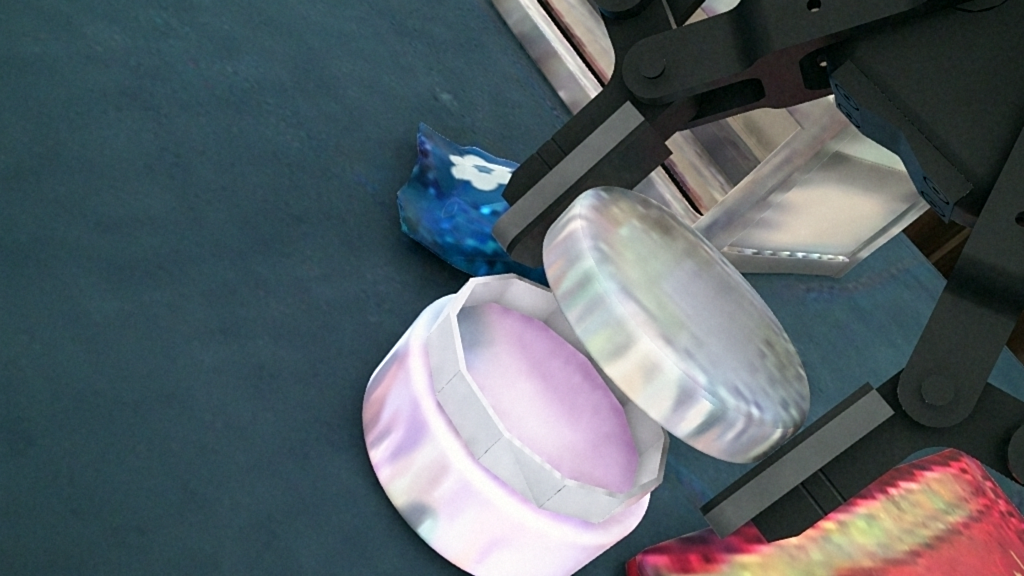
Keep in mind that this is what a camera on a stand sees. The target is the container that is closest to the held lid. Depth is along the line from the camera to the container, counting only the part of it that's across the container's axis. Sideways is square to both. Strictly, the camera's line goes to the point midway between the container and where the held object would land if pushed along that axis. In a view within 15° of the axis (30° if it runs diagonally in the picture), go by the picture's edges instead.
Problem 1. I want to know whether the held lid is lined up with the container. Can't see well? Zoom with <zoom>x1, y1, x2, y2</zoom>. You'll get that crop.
<zoom>390, 96, 870, 576</zoom>
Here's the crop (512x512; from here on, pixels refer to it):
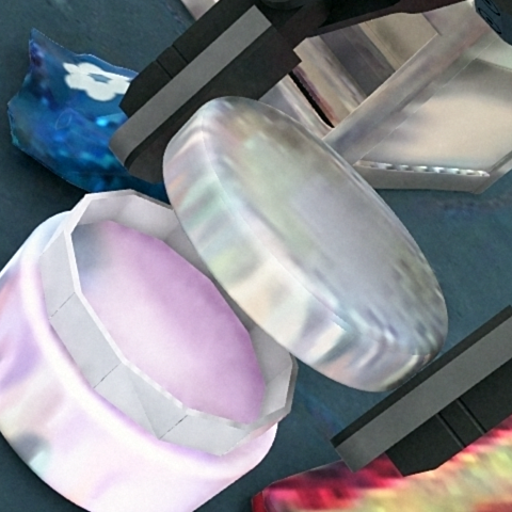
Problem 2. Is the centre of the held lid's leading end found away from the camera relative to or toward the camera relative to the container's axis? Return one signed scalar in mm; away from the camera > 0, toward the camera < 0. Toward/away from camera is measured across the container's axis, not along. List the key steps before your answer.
Leading end at (291, 251), container at (186, 301)
Gap along the axis ≈ 18.6 mm
Pushed straight on, it lands at (225, 312)
Its miss has a component of 20.7 px away from the camera
Scale that way ≈ 2.77 px/mm
Offset = 20.7 / 2.77 = 7.5 mm
Final answer: 7.5
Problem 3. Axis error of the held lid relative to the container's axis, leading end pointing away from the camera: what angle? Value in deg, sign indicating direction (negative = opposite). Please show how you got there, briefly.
If it were straight, the held lid would be seen about 64° from end-on
It's seen about 67° from end-on
Its rear end leans 67 - 64 = 3° away from the camera, so its leading end points toward the camera
Final answer: -3
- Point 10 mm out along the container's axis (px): (221, 268)
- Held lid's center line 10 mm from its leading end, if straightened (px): (329, 217)
